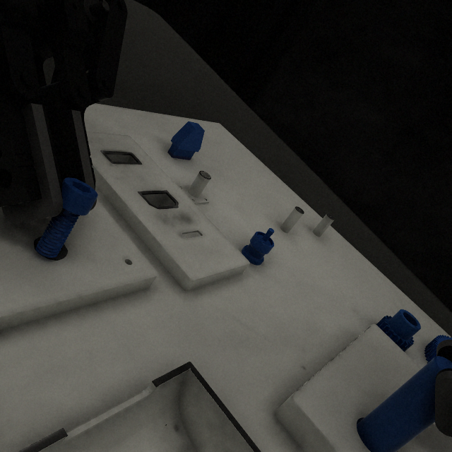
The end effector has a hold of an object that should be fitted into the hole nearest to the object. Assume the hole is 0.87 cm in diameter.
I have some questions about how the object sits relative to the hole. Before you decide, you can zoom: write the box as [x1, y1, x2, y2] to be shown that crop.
[0, 180, 130, 310]
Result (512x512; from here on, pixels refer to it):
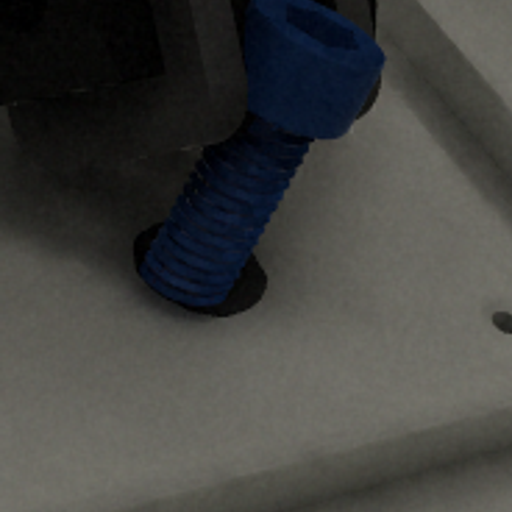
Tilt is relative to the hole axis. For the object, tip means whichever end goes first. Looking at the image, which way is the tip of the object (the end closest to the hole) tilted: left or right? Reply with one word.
left
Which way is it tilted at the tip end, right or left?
left
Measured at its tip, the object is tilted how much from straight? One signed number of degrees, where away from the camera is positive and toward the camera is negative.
-13°
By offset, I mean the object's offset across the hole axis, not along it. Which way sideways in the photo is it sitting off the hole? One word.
left
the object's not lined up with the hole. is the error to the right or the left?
to the left
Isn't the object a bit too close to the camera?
Yes
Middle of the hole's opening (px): (200, 267)
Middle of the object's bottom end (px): (182, 282)
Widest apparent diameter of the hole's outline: 97 px
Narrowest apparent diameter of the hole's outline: 58 px
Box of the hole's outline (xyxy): [153, 235, 246, 299]
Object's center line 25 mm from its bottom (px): (306, 60)
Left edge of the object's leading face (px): (140, 263)
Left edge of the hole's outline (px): (155, 248)
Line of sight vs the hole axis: 51°
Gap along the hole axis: 1 mm
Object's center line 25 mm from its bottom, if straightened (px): (280, 78)
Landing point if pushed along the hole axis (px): (178, 291)
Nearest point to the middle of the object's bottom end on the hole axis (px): (205, 258)
